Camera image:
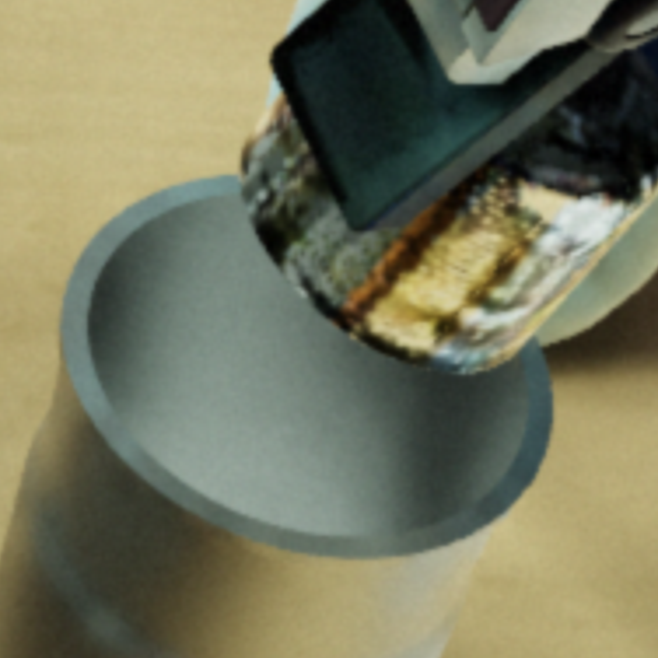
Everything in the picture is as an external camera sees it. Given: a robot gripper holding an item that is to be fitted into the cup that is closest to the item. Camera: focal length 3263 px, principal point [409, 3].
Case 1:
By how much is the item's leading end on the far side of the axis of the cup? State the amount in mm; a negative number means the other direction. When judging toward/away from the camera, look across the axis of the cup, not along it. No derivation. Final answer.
-1.2
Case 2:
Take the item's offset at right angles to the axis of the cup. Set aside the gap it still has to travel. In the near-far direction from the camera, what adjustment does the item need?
Move it farther from the camera.
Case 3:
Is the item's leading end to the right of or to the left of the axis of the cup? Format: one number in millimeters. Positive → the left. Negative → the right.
-3.1
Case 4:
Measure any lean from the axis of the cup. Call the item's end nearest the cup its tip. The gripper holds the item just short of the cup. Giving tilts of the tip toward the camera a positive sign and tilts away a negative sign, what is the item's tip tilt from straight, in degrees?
+6°
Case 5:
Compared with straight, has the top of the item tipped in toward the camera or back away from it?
It has tipped 6 degrees back away from the camera.
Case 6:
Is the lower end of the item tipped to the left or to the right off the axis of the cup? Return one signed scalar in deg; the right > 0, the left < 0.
-15
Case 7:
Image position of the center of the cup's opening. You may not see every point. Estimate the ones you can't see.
[309, 359]
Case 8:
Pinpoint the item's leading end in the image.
[385, 237]
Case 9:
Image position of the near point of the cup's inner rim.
[247, 520]
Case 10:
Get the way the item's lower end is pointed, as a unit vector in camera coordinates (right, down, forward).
[-0.52, 0.67, 0.53]
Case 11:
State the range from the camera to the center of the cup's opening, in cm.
37.3 cm
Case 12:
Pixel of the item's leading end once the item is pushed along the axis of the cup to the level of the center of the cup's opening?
[332, 375]
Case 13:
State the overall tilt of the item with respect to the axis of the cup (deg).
16°
